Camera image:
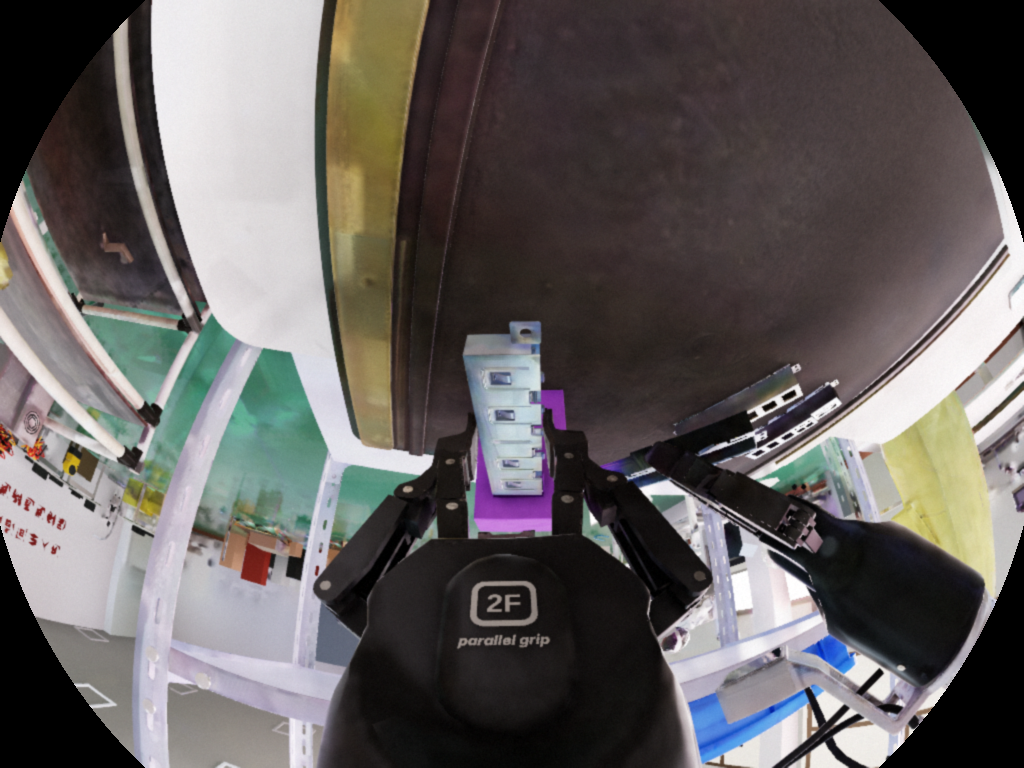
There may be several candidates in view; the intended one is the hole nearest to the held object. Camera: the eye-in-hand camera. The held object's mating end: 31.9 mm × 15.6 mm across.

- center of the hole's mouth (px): (517, 484)
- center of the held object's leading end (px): (517, 486)
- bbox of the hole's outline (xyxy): [490, 471, 544, 497]
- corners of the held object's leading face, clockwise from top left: (493, 476), (542, 476), (542, 496), (492, 495)
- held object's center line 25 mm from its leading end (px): (516, 464)
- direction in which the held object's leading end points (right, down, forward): [0.05, 0.74, 0.68]
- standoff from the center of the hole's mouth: 6 mm
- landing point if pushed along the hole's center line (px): (518, 489)
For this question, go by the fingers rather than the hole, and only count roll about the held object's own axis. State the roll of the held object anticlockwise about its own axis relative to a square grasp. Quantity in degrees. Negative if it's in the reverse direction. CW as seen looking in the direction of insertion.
-3
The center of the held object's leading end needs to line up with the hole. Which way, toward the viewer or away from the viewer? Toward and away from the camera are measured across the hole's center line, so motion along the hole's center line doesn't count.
away
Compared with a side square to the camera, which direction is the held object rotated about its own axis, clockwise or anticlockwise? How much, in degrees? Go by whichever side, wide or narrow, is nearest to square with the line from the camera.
5 degrees clockwise
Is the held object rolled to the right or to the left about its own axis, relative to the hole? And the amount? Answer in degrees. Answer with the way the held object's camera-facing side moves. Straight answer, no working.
1 degree left
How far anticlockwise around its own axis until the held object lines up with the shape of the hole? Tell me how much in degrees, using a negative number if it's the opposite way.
1
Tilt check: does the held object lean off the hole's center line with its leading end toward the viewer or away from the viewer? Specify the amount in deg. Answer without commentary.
11 degrees toward
